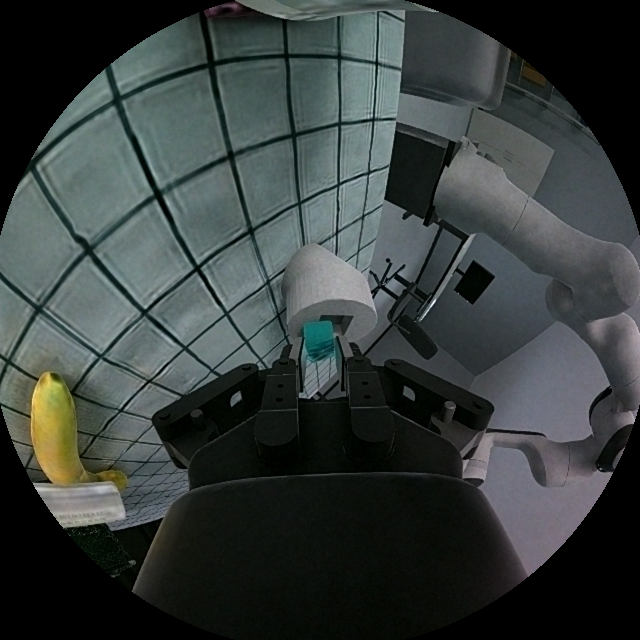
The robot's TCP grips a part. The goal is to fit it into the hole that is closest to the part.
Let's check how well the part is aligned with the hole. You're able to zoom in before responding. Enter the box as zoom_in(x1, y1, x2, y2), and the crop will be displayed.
zoom_in(260, 270, 390, 400)
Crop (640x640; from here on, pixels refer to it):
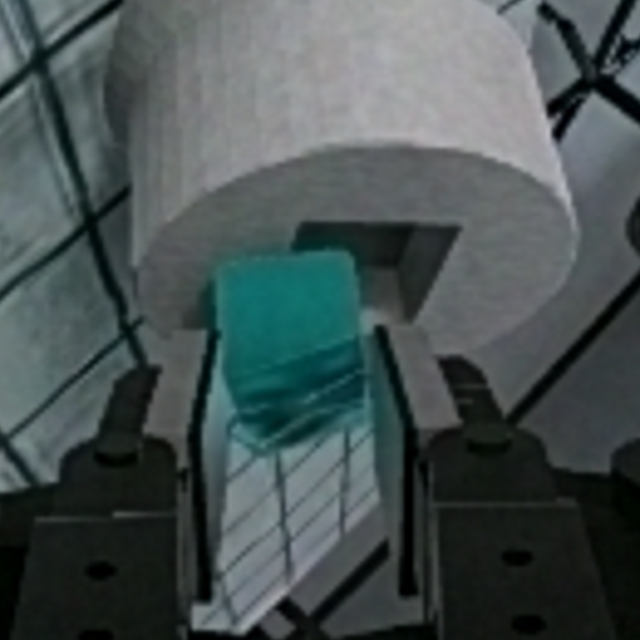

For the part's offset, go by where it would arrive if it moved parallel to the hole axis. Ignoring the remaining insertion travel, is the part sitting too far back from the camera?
Yes.

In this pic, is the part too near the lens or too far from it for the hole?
Too far

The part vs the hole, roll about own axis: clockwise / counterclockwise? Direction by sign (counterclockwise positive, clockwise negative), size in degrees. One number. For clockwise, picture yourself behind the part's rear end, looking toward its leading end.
+16

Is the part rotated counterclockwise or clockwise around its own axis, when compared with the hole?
counterclockwise

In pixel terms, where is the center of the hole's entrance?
(358, 282)

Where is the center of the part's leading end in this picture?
(292, 303)

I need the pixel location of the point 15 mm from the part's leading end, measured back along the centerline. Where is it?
(300, 390)

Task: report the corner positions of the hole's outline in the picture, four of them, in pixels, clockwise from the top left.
(299, 220), (463, 224), (407, 334), (265, 333)

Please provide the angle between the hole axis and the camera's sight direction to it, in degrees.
59

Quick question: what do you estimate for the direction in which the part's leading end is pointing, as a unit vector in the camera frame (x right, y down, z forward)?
[-0.08, -0.82, 0.56]

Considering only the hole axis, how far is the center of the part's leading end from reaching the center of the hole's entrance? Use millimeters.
0.4 mm

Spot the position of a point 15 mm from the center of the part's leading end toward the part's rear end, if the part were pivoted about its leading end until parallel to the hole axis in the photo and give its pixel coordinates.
(302, 391)

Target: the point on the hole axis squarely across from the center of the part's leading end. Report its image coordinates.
(359, 284)

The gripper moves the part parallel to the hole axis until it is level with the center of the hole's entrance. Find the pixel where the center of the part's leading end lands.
(292, 301)

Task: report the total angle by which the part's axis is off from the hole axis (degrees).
1
